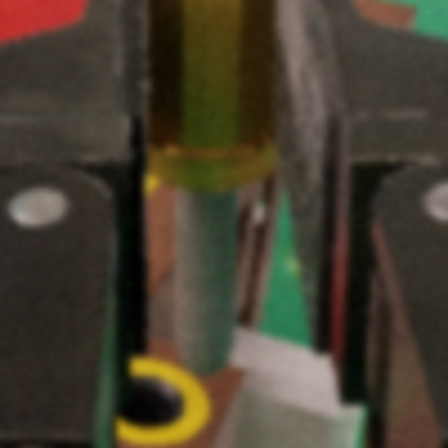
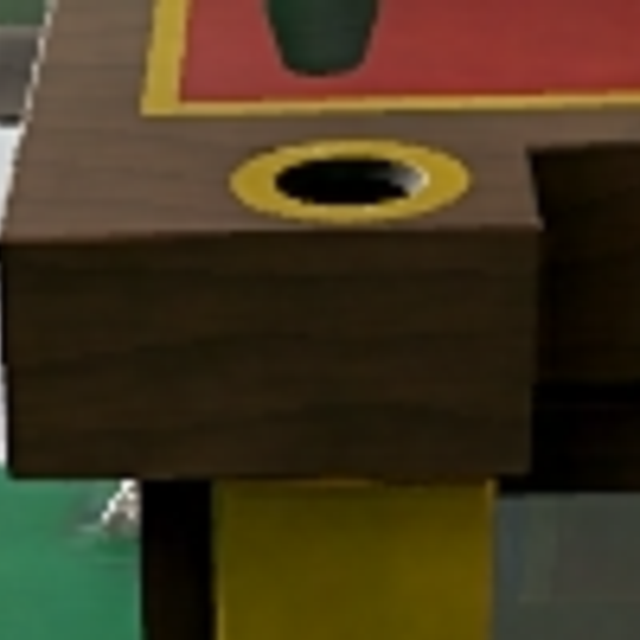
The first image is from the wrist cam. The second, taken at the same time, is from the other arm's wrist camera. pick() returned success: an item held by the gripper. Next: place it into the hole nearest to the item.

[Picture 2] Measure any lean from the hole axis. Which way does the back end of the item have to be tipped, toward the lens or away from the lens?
Toward the lens

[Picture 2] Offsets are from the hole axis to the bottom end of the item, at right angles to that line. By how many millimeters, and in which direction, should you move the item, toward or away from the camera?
5.8 mm away from the camera

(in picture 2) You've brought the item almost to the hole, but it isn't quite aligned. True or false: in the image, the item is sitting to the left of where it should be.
True

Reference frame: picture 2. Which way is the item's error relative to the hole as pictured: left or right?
Left
